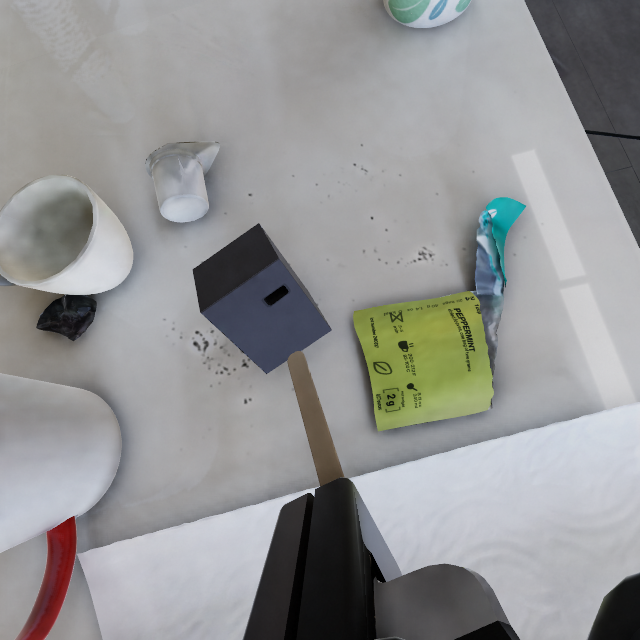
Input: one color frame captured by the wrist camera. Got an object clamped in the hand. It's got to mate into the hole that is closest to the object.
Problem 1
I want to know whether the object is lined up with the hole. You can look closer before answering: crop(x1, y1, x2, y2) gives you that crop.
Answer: crop(170, 200, 400, 430)
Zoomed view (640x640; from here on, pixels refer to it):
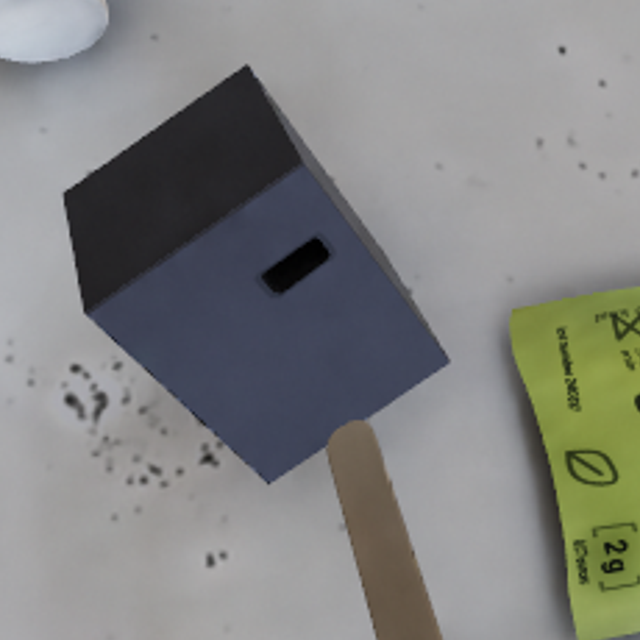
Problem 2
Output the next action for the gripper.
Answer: Swing the object's tail end 5° to the right and 2° away from the viewer, pivoting on its leading end. Move the object 2.8 mm to the right. Then guide it straight in.
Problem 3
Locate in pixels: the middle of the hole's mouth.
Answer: (296, 266)
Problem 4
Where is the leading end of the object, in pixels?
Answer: (346, 428)
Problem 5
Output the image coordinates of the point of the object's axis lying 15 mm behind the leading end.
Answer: (374, 525)
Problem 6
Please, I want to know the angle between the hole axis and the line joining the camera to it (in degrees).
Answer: 35
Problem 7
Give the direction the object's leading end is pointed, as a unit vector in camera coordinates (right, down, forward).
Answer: [-0.24, -0.58, 0.78]
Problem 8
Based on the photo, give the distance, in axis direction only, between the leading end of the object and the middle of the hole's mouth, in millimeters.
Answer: 32.7
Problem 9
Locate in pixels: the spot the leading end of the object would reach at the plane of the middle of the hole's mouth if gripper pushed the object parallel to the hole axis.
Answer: (276, 272)
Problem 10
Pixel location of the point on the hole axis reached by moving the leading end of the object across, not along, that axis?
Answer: (370, 420)
